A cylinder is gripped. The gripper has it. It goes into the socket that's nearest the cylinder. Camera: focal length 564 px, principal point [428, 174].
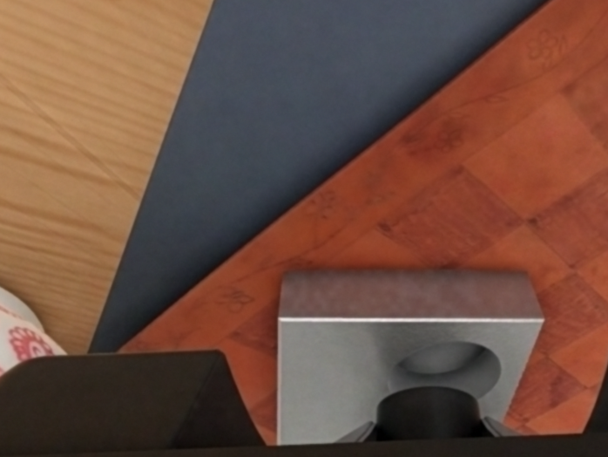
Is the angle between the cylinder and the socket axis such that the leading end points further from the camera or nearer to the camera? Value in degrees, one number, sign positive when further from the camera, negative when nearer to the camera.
-8
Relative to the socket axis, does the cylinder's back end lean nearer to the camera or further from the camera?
Further
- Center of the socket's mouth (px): [445, 377]
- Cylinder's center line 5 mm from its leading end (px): [428, 426]
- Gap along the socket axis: 0.009 m
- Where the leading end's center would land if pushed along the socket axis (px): [424, 381]
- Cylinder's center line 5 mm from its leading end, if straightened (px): [430, 425]
